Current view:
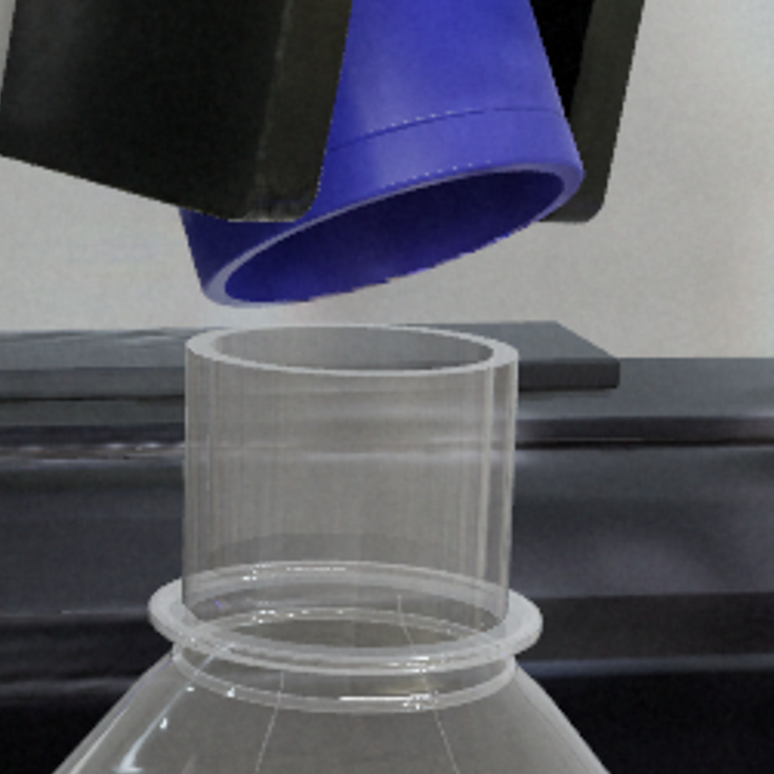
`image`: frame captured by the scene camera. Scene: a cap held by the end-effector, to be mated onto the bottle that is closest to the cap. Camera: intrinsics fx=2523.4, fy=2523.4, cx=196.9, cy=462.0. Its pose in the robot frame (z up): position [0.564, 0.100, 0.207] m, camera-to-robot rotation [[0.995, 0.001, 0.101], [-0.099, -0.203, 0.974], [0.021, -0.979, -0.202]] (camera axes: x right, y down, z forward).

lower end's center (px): x=393, y=239
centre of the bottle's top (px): x=352, y=347
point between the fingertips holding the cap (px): x=471, y=85
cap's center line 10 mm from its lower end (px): x=355, y=116
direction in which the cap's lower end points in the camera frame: [0.28, 0.95, -0.16]
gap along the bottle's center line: 8 mm
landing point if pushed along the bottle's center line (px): x=389, y=348
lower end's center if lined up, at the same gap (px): x=355, y=238
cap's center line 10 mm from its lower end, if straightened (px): x=398, y=105

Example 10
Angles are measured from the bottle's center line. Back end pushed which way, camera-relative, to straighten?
Toward the camera.

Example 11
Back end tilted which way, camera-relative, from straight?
Away from the camera.

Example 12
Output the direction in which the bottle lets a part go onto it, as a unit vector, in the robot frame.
[0.00, 0.00, -1.00]

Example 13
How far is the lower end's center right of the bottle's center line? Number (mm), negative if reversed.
3

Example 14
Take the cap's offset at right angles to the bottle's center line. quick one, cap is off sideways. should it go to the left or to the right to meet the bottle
to the left

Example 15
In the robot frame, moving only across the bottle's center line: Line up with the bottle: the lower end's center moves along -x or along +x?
-x

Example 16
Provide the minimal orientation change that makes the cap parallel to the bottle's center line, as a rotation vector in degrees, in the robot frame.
[22, 16, 0]

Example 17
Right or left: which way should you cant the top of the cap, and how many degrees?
Right, 19 degrees
